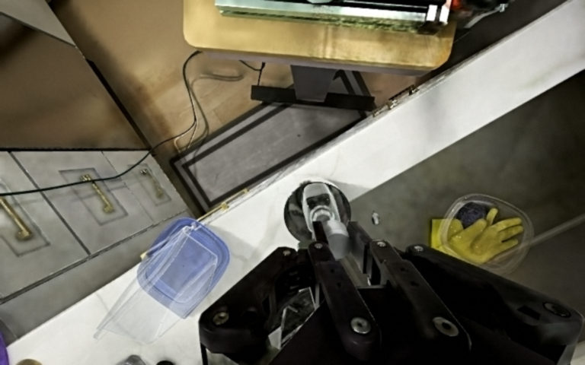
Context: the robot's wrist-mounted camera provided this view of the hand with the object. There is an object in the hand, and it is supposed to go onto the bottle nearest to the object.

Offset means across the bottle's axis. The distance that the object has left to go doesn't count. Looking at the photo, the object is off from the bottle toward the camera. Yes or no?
No

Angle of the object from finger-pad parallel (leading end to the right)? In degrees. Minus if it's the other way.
0

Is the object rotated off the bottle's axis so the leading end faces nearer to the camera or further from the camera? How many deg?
13° nearer
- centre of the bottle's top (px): (323, 222)
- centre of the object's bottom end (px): (332, 232)
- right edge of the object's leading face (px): (346, 228)
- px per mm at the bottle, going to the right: 1.1
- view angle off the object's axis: 35°
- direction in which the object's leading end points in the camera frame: [-0.02, -0.35, 0.94]

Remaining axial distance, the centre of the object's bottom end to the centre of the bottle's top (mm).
Unclear at this size: about 17 to 38 mm. A closer look would settle it.
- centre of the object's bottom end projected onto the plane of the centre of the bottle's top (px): (328, 222)
